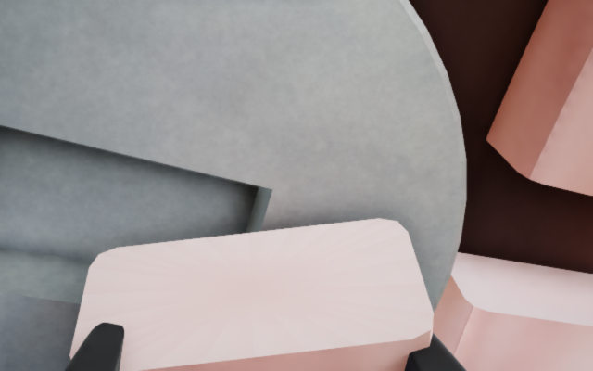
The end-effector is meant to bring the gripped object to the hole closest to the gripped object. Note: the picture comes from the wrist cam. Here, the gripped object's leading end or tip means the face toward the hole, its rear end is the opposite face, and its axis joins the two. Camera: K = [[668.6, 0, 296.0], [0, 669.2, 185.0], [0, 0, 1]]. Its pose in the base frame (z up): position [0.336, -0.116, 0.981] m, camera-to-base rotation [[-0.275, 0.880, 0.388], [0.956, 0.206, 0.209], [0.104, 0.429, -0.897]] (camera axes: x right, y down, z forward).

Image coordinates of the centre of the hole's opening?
[112, 234]
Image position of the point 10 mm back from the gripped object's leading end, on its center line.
[263, 357]
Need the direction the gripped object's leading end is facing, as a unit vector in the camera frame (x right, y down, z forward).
[-0.08, -0.62, 0.78]
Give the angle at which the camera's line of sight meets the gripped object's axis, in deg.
48°
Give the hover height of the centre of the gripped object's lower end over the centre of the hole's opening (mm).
7.6 mm
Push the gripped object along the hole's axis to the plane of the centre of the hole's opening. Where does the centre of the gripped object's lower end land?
[257, 266]
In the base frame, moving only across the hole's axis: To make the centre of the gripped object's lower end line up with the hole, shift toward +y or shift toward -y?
-y
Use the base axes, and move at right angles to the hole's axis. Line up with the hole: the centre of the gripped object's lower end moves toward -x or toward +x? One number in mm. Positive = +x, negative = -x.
-0.8
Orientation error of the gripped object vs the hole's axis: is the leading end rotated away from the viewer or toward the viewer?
Toward
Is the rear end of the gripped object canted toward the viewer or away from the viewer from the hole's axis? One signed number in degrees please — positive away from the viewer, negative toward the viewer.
+13
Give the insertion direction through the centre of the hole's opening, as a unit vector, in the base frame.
[0.00, 0.00, -1.00]
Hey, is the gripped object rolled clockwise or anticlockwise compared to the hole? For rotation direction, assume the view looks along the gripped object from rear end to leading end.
Anticlockwise
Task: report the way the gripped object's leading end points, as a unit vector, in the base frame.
[-0.22, -0.04, -0.97]
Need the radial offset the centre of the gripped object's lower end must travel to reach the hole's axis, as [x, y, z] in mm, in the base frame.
[-0.8, -21.1, 0.0]
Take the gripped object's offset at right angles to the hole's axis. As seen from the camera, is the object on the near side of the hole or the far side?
far
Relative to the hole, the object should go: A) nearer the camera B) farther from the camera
A
